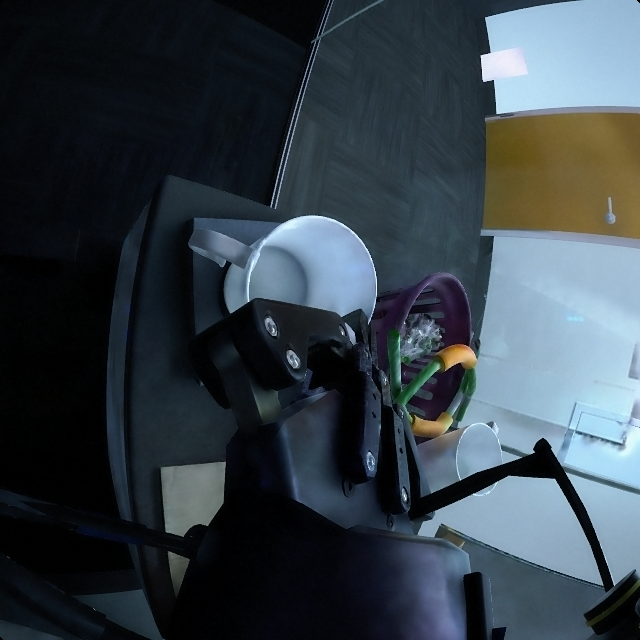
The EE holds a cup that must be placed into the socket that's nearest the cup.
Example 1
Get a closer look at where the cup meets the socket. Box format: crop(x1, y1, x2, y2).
crop(170, 200, 390, 420)
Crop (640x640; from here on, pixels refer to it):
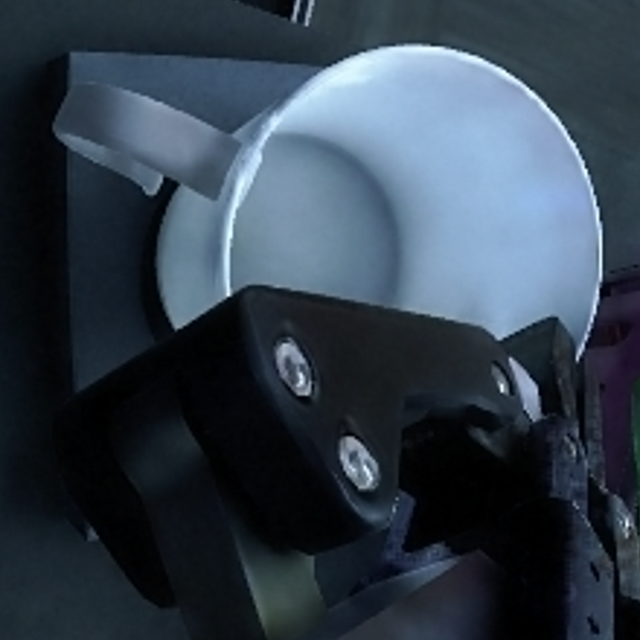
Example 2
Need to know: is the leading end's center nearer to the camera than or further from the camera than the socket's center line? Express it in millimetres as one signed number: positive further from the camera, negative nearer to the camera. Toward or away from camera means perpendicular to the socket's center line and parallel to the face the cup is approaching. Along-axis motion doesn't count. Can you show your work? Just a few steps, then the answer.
Leading end at (279, 258), socket at (258, 269)
Gap along the axis ≈ 9.6 mm
Pushed straight in, it lands at (260, 256)
Its miss has a component of 0.2 px further from the camera
Scale that way ≈ 3.33 px/mm
Offset = 0.2 / 3.33 = 0.1 mm
Answer: 0.1
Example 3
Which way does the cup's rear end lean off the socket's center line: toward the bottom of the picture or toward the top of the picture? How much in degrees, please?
2 degrees up
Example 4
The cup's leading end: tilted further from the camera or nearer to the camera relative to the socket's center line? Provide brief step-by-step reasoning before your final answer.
Leading end at (279, 258)
50 mm back along its center line: (358, 260)
If it were straight, that would be at (399, 277)
The difference has a component of 39.9 px nearer to the camera
At about 3.93 px/mm, that's 39.9 / 3.93 = 10.2 mm
Its rear end leans asin(10.2 / 50) = 12° that way, so its leading end points further from the camera
Answer: Further
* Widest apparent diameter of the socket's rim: 257 px
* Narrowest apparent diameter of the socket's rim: 219 px
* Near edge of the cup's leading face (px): (154, 238)
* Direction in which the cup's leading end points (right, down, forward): [-0.48, -0.10, 0.87]
